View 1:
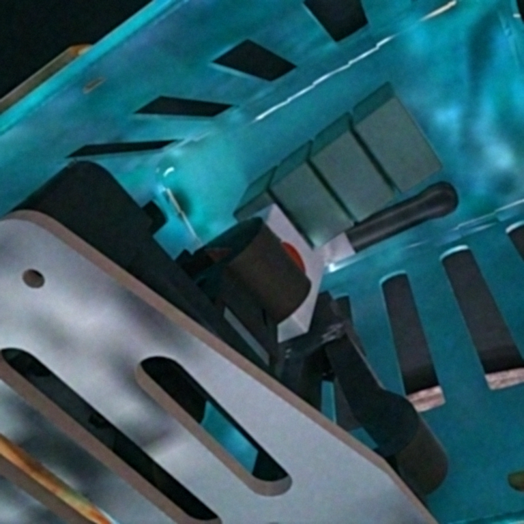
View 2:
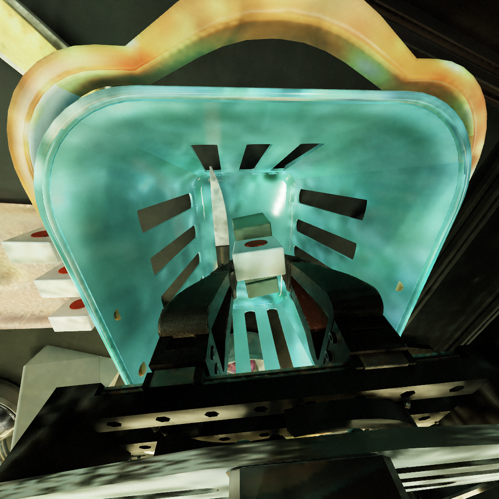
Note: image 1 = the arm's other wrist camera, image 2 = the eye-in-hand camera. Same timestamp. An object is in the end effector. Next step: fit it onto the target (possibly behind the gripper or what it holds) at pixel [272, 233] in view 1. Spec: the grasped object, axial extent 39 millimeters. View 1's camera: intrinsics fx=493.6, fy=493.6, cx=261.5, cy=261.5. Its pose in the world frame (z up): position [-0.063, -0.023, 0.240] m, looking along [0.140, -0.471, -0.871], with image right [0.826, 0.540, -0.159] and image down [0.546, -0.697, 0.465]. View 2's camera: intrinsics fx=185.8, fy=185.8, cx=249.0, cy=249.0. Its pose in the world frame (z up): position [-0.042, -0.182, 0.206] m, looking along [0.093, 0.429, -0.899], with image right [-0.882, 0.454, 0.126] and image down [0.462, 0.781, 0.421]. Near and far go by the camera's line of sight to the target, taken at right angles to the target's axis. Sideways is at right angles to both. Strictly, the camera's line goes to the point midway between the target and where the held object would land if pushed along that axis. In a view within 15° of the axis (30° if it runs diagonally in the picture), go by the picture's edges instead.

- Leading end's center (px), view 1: (281, 245)
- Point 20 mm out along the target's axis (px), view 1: (265, 253)
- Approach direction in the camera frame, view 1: [0.16, -0.46, 0.87]
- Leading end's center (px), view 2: (255, 249)
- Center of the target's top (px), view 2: (253, 235)
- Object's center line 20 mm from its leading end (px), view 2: (257, 256)
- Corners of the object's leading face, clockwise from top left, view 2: (234, 241), (274, 235), (276, 257), (238, 262)
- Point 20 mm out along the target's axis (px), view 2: (257, 244)
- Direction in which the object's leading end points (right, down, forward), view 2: [-0.03, -0.27, 0.96]
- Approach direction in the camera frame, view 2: [-0.13, -0.42, 0.90]
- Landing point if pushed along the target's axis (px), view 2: (253, 242)
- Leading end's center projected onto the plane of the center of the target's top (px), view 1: (286, 228)
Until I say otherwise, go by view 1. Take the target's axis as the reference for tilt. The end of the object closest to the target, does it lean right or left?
It leans right.
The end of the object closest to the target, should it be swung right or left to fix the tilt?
It should be swung left.
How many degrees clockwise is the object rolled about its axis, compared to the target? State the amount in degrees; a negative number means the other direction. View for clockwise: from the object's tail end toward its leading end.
3
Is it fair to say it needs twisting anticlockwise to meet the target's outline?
Yes
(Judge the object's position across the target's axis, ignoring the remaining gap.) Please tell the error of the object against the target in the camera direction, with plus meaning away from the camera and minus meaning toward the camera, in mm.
-4.2 mm
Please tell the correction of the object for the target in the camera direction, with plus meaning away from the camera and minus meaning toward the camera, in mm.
+4.2 mm
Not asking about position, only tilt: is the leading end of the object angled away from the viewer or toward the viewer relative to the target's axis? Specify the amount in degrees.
10° toward
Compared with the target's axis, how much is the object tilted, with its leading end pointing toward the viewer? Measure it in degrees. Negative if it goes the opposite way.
10
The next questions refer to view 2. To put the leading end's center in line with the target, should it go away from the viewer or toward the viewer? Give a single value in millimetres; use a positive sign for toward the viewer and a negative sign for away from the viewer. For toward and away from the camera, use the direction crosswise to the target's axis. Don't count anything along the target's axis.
6.0
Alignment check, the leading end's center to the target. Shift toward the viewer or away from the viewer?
Toward
